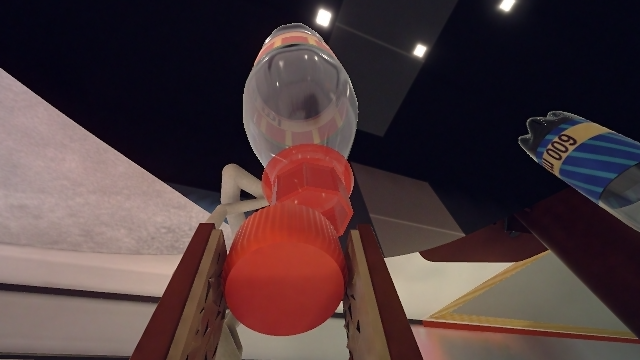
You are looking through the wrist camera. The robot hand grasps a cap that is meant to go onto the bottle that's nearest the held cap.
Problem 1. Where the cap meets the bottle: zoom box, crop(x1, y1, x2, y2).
crop(170, 150, 380, 360)
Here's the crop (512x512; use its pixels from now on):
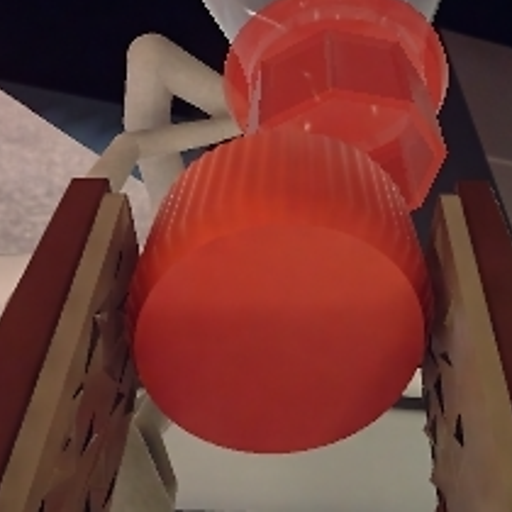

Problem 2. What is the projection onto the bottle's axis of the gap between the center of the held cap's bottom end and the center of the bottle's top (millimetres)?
7 mm

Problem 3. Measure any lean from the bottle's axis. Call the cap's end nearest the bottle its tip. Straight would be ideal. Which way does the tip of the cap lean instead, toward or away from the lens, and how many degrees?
Away from the lens, 17°

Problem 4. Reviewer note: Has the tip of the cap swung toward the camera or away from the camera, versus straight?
The tip has swung 17° away from the camera.

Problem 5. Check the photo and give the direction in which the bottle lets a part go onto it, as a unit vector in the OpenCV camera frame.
[-0.10, -0.59, 0.80]

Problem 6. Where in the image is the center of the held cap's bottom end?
[284, 246]

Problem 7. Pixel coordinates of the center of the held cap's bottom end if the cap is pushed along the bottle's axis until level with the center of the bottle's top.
[285, 204]

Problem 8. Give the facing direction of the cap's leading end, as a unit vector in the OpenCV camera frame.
[-0.11, -0.33, 0.94]

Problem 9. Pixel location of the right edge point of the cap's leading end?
[412, 236]

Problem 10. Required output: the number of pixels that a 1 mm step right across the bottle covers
8.2

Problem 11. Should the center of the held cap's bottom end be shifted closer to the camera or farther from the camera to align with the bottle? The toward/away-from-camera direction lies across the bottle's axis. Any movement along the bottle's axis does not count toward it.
Closer

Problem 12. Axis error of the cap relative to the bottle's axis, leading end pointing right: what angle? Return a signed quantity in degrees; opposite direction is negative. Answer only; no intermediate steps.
-1

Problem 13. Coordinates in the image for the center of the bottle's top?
[345, 168]

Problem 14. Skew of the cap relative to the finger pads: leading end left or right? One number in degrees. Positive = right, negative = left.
-1

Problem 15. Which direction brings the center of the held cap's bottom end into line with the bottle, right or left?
Right

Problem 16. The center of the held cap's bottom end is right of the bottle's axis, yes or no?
No
